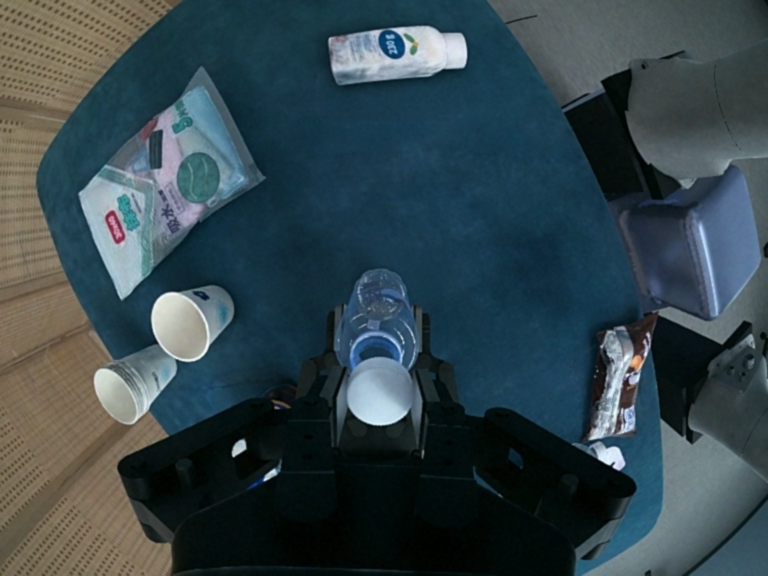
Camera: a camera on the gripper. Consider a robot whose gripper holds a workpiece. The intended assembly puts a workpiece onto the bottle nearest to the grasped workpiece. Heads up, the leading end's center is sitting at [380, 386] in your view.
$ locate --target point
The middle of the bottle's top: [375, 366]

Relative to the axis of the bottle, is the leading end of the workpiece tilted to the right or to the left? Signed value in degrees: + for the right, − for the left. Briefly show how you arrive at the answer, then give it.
Leading end at [380, 386]
10 mm back along its center line: [379, 395]
If it were straight, that would be at [379, 397]
The difference has a component of 0.2 px to the left
At about 2.17 px/mm, that's 0.2 / 2.17 = 0.1 mm
Its tail end leans asin(0.1 / 10) = 1° that way, so its leading end points to the right
Final answer: 1
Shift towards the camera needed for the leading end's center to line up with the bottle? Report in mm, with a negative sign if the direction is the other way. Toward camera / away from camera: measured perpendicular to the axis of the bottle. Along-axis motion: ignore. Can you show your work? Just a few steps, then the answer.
Leading end at [380, 386], bottle at [375, 366]
Gap along the axis ≈ 29.2 mm
Pushed straight on, it lands at [380, 361]
Its miss has a component of 4.8 px nearer to the camera
Scale that way ≈ 1.57 px/mm
Offset = 4.8 / 1.57 = 3.1 mm
Final answer: -3.1
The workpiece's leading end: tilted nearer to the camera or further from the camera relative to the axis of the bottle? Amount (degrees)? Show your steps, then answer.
Leading end at [380, 386]
10 mm back along its center line: [379, 395]
If it were straight, that would be at [379, 397]
The difference has a component of 1.4 px nearer to the camera
At about 1.83 px/mm, that's 1.4 / 1.83 = 0.8 mm
Its tail end leans asin(0.8 / 10) = 5° that way, so its leading end points further from the camera
Final answer: 5 deg further
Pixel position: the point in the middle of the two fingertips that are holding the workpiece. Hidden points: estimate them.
[379, 392]
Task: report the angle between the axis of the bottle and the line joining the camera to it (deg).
26
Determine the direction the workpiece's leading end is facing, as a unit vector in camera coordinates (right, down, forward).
[0.01, -0.14, 0.99]
